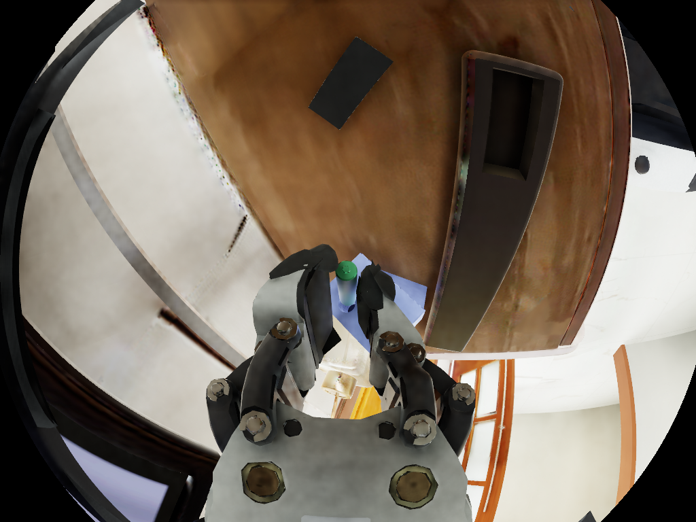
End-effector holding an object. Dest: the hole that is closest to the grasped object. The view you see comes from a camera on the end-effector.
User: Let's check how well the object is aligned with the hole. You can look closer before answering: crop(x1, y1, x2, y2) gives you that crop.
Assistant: crop(300, 250, 400, 350)
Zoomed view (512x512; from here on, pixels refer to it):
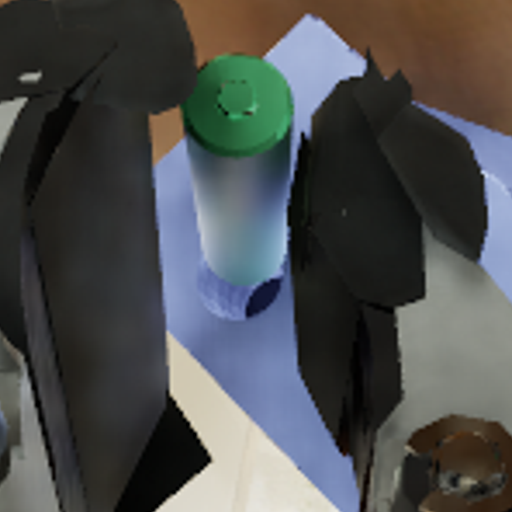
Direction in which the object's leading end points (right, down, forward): [0.02, 0.43, 0.90]

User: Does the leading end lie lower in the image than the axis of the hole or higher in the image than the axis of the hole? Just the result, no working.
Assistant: Higher
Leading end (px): (244, 246)
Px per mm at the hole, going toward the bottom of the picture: 8.0
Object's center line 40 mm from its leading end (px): (237, 119)

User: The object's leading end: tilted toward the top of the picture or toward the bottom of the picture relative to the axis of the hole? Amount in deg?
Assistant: Down, 3.7°
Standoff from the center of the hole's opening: 2.9 mm

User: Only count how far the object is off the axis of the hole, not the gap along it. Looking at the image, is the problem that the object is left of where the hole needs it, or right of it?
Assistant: It's right of it.
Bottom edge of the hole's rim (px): (238, 320)
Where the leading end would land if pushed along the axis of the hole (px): (249, 251)
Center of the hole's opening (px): (239, 275)

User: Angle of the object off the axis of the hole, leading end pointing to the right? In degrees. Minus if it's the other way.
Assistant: -12.1

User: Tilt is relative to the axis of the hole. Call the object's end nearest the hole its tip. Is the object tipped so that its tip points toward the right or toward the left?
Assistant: Its tip points toward the left.
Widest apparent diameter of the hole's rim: 90 px
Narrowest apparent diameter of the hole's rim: 84 px
